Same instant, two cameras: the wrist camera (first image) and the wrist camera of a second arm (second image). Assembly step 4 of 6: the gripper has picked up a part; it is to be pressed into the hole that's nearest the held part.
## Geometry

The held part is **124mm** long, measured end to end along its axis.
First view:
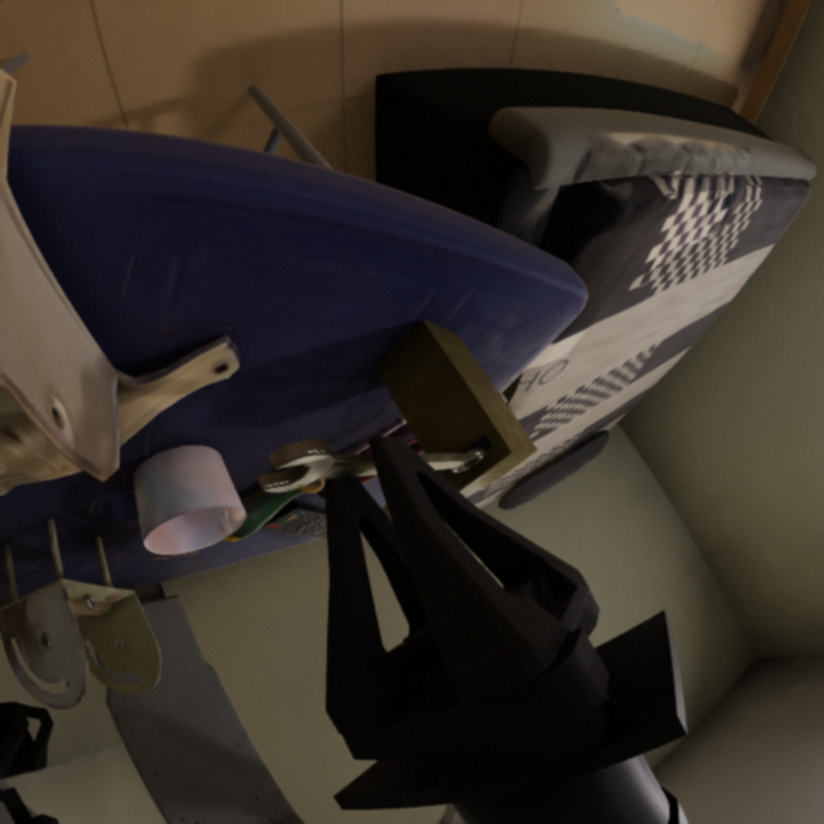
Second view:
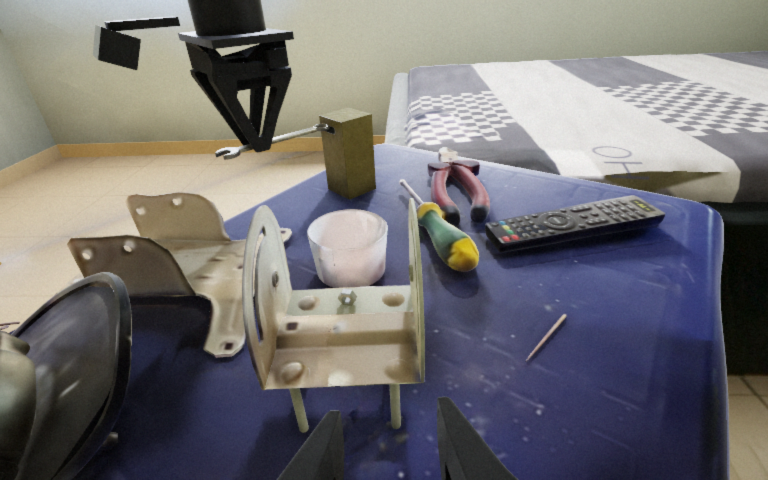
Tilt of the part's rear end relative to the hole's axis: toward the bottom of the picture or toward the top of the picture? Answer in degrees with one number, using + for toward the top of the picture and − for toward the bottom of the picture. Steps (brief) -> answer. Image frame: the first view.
Leading end at (476, 459)
50 mm back along its center line: (421, 463)
If it were straight, that would be at (420, 465)
The difference has a component of 2.0 px toward the top of the picture
At about 2.55 px/mm, that's 2.0 / 2.55 = 0.8 mm
Its rear end leans asin(0.8 / 50) = 1° that way, so its leading end points toward the bottom of the picture
Final answer: 1

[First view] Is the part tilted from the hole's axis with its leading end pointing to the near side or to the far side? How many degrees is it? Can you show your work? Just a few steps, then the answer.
If it were straight, the part would be seen about 26° from end-on
It's seen about 25° from end-on
Its rear end leans 26 - 25 = 1° to the near side, so its leading end points to the far side
Final answer: far side, 1°

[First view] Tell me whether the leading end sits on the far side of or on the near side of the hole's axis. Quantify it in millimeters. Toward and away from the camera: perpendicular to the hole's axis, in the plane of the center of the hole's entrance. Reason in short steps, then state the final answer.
The first view: leading end at (476, 459), hole at (472, 451)
The second view: leading end at (328, 125), hole at (328, 129)
Let g be the gap along the axis, d the offset away from the first view's camera, and s the offset downward in the first view
s ≈ 4.2 mm
In the first view it looks -1.3 mm out along the axis: 0.44 g + 0.9 d - 0.02 s = -1.3
In the second view it looks -0.5 mm out along the axis: 0.85 g - 0.34 d - 0.4 s = -0.5
Solving: g = 0.7 mm, d = -1.7 mm
Final answer: near side, 1.7 mm
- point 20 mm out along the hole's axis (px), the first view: (453, 453)
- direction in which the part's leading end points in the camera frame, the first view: [0.56, 0.07, 0.83]
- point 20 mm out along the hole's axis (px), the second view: (313, 133)
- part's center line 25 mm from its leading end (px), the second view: (308, 130)
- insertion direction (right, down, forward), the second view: [0.75, -0.38, 0.55]
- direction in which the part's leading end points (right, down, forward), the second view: [0.76, -0.37, 0.53]
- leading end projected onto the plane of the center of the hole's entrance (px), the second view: (328, 125)
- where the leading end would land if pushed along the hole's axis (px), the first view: (476, 459)

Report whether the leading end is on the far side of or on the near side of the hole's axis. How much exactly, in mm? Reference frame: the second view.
near side, 2.0 mm

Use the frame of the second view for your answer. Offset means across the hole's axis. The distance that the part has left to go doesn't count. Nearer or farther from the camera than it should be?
nearer
